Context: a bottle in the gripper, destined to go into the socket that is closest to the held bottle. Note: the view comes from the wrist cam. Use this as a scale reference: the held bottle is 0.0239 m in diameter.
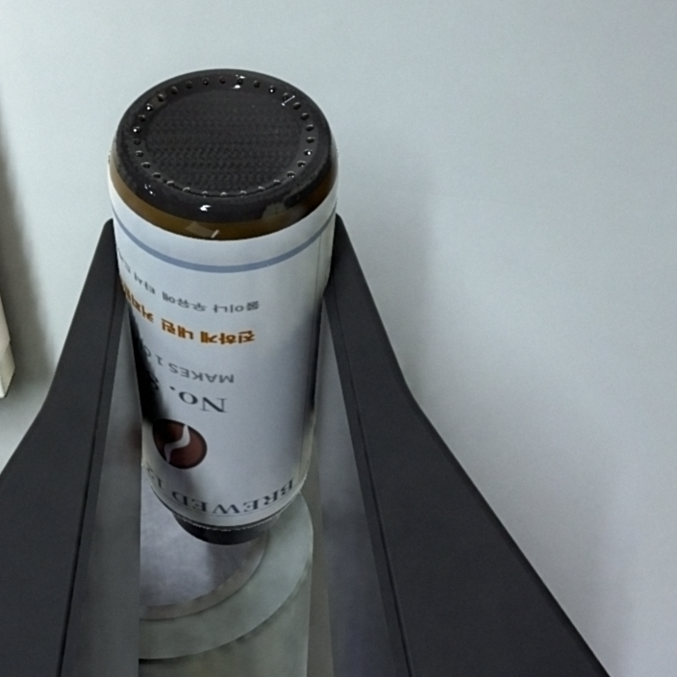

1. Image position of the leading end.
[226, 492]

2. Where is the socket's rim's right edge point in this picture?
[251, 524]

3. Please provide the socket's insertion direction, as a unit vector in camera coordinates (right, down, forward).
[0.02, 0.80, 0.61]

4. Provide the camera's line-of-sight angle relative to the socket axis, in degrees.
42

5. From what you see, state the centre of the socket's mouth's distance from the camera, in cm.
17.7 cm

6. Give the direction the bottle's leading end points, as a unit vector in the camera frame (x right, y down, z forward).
[0.01, 0.64, 0.77]

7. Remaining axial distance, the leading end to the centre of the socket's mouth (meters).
0.0125 m

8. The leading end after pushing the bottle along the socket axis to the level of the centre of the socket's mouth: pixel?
[227, 547]

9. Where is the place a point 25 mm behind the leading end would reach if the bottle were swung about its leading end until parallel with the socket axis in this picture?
[223, 363]

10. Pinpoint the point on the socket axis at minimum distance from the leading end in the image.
[155, 474]

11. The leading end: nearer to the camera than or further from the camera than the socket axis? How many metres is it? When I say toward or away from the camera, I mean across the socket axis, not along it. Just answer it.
0.0044 m nearer

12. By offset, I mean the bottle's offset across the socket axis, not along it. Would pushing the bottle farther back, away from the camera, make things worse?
No

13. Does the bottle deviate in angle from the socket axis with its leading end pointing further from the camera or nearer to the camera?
Further

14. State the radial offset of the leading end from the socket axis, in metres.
0.0115
